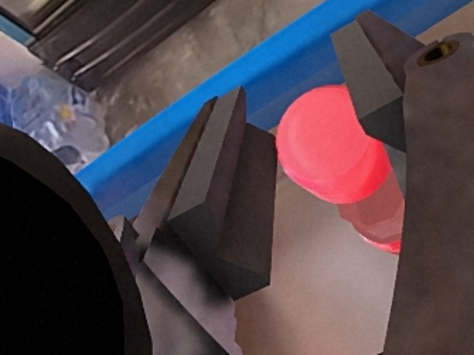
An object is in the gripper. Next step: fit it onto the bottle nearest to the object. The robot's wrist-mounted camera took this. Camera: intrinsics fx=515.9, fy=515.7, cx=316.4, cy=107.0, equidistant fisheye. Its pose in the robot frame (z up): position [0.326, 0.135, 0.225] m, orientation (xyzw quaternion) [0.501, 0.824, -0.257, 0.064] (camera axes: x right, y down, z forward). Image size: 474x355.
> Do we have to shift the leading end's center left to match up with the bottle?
no
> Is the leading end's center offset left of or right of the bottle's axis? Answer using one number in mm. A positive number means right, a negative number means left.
-6.2
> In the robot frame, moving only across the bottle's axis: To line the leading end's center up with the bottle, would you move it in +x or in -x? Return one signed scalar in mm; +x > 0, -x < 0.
5.3
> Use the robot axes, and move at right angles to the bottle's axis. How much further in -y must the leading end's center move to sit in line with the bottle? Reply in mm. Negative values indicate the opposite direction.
-10.5
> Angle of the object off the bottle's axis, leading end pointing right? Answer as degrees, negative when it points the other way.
-2
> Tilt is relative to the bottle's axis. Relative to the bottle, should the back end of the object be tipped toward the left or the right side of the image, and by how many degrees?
Toward the left side, 2 degrees
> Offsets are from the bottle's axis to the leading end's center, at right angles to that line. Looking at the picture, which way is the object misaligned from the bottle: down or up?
Up
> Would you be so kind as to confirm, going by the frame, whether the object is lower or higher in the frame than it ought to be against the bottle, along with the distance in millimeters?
Higher, 10.0 mm
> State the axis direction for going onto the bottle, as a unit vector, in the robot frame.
[0.00, 0.00, -1.00]
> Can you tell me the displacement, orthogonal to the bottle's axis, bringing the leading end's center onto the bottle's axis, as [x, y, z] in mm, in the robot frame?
[5.3, 10.5, 0.0]
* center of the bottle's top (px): (371, 190)
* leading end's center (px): (345, 154)
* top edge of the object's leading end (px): (344, 108)
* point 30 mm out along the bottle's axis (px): (337, 162)
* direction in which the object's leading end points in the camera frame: [0.33, 0.37, 0.87]
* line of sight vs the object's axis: 24°
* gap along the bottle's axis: 4.9 mm
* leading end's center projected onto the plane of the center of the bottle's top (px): (350, 159)
